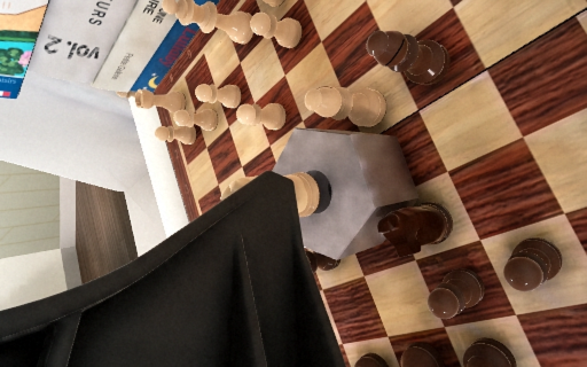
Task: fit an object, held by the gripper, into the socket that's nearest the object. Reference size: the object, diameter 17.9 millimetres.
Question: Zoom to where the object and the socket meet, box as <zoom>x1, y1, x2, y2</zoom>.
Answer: <zoom>230, 150, 350, 270</zoom>
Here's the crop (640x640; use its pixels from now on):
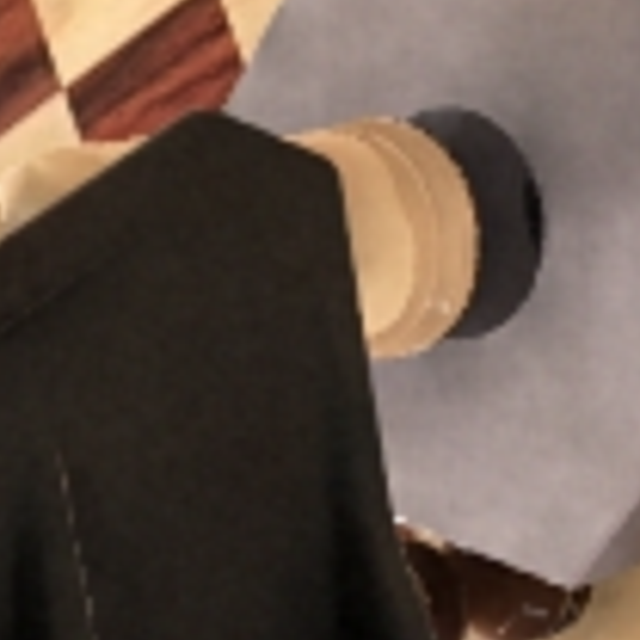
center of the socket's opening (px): (450, 223)
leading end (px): (391, 236)
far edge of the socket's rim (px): (364, 234)
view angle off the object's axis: 43 deg
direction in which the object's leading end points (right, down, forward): [0.69, -0.06, 0.72]
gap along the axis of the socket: 9.2 mm
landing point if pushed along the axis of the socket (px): (468, 225)
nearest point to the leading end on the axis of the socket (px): (372, 233)
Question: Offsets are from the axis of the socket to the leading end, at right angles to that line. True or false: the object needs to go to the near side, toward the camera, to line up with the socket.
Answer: False
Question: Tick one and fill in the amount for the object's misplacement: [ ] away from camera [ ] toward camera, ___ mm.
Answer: Toward camera, 1.8 mm
